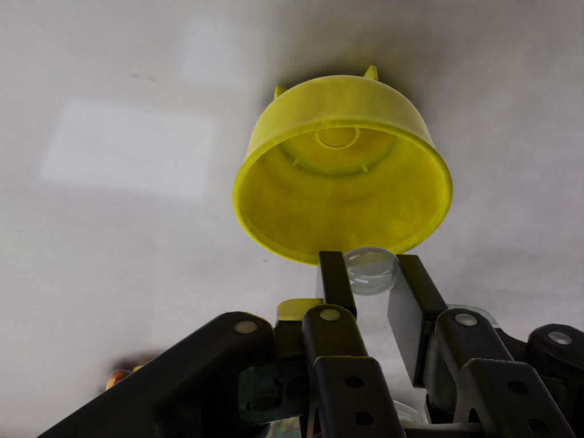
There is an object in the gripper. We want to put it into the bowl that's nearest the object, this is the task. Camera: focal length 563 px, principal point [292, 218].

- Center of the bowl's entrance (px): [341, 206]
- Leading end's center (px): [367, 263]
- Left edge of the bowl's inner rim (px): [240, 213]
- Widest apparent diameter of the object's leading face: 63 px
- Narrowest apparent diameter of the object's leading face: 39 px
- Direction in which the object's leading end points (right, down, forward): [0.01, -0.73, 0.68]
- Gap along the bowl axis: 0.004 m
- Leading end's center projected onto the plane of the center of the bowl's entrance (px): [366, 252]

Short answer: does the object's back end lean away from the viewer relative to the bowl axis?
No

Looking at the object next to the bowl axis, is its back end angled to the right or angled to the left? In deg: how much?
Right, 0.5°

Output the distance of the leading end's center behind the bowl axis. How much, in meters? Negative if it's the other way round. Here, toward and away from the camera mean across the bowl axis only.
0.022

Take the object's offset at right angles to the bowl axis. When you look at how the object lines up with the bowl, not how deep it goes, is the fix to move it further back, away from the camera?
No

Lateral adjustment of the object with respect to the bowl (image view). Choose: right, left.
Left
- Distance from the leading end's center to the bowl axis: 0.023 m
